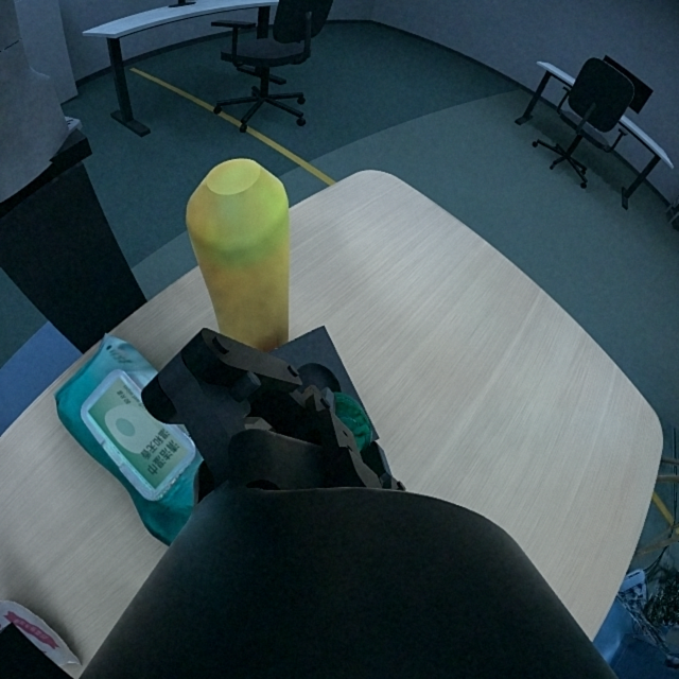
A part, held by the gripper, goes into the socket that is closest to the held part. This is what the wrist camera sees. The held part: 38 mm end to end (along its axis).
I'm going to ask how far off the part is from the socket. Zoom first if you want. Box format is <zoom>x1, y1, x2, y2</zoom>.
<zoom>240, 320, 400, 480</zoom>
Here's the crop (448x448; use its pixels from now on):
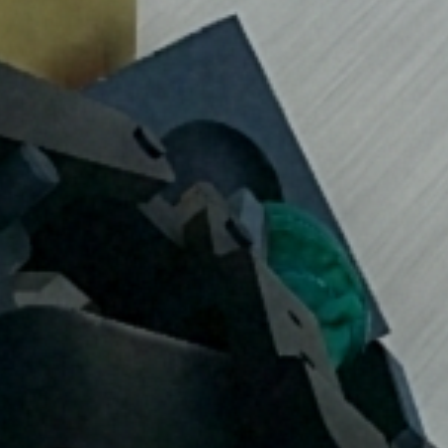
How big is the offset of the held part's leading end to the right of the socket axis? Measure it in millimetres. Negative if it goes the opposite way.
11
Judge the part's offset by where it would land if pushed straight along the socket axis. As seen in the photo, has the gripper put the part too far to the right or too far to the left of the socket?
It has put it too far to the right.
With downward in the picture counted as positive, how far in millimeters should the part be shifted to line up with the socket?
-13 mm
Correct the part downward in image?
No
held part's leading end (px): x=281, y=283
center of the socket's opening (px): x=213, y=198
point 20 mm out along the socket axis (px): x=220, y=213
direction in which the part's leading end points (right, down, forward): [-0.07, 0.02, 1.00]
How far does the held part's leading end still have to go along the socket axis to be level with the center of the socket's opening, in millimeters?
Unclear when looking along the axis: probably 27 to 51 mm. A side view would help.
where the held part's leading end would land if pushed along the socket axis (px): x=261, y=249
